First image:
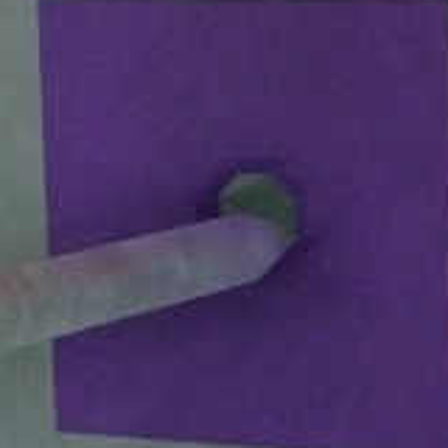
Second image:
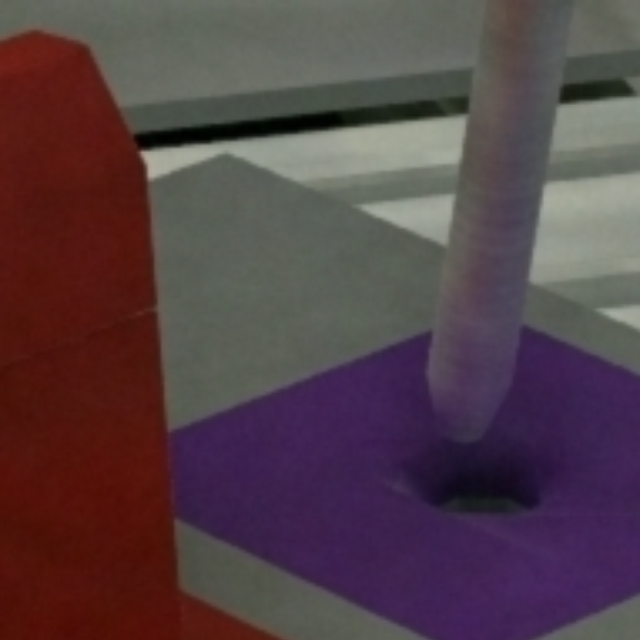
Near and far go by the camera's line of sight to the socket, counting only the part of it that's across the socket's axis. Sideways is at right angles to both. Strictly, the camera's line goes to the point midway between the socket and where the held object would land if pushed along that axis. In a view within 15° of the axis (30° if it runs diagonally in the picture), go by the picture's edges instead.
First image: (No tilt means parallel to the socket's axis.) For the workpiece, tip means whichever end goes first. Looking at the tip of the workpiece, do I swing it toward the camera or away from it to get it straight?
Away
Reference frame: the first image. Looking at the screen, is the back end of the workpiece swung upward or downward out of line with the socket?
upward
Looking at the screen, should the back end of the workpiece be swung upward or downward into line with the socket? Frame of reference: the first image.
downward
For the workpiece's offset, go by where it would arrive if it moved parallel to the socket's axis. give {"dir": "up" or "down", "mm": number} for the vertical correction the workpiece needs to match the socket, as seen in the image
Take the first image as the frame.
{"dir": "up", "mm": 2.0}
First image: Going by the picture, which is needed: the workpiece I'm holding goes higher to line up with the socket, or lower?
higher
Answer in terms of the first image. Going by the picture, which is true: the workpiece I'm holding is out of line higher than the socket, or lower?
lower
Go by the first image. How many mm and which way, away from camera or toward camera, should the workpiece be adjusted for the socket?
2.3 mm away from the camera.
